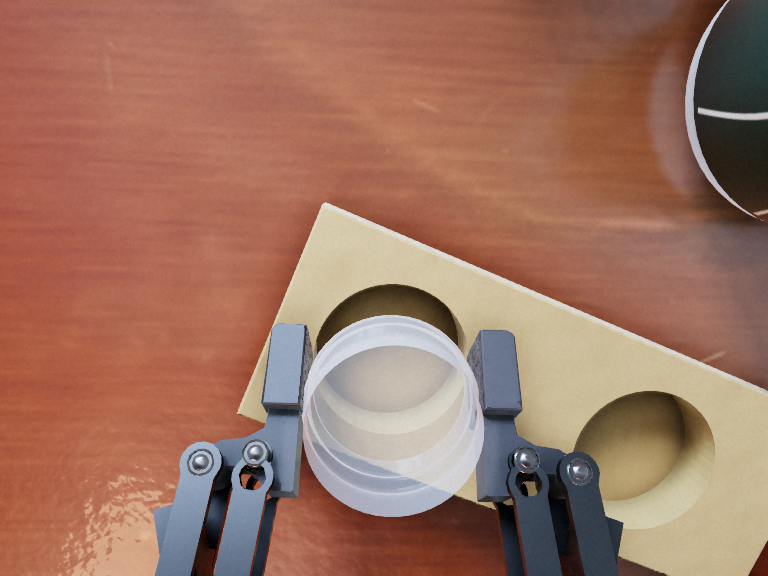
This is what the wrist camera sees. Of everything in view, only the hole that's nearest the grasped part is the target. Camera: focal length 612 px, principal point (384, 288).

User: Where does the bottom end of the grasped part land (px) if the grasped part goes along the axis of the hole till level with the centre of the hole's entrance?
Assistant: (386, 374)

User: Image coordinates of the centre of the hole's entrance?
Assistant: (391, 360)

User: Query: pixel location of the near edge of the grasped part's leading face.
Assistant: (373, 316)

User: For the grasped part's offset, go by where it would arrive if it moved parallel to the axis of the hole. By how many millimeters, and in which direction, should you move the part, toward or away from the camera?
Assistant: 3 mm toward the camera

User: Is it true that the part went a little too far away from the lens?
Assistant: Yes

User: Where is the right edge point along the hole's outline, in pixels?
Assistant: (467, 344)

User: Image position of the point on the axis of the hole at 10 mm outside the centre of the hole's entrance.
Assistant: (394, 373)

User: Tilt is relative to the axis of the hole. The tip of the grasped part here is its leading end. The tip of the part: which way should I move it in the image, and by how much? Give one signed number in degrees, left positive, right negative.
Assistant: 2°

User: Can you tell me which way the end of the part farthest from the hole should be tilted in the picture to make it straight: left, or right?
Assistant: Right

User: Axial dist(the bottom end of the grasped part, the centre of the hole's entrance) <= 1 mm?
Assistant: No

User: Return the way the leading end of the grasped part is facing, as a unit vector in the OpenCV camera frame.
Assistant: [-0.03, -0.17, 0.99]
